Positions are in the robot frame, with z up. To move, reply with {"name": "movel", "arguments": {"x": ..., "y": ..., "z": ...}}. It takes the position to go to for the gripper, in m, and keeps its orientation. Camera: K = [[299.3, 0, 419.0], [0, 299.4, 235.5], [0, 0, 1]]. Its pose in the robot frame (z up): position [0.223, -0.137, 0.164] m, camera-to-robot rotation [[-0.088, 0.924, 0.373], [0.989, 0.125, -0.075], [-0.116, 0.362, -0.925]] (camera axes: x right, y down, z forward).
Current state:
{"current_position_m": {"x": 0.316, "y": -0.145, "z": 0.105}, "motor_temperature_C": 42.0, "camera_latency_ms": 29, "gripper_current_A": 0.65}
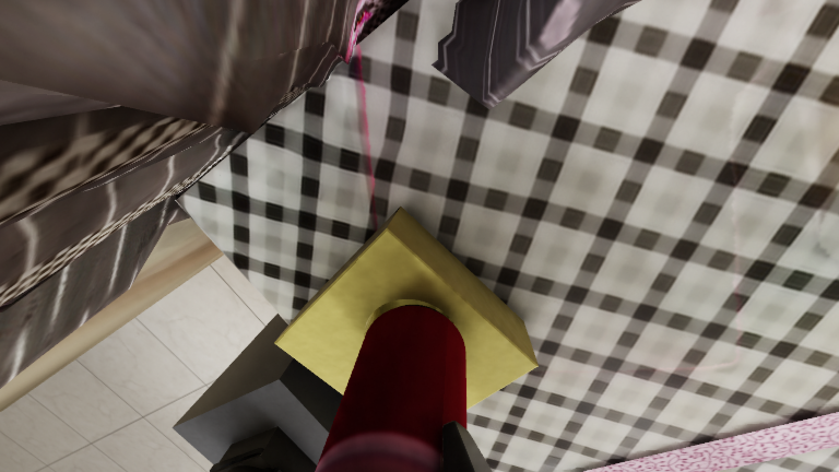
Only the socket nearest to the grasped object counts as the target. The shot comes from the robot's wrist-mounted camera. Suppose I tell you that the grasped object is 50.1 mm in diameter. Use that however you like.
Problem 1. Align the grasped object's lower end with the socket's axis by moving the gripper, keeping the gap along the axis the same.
{"name": "movel", "arguments": {"x": 0.318, "y": -0.148, "z": 0.105}}

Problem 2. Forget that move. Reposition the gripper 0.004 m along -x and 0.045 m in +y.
{"name": "movel", "arguments": {"x": 0.312, "y": -0.100, "z": 0.105}}
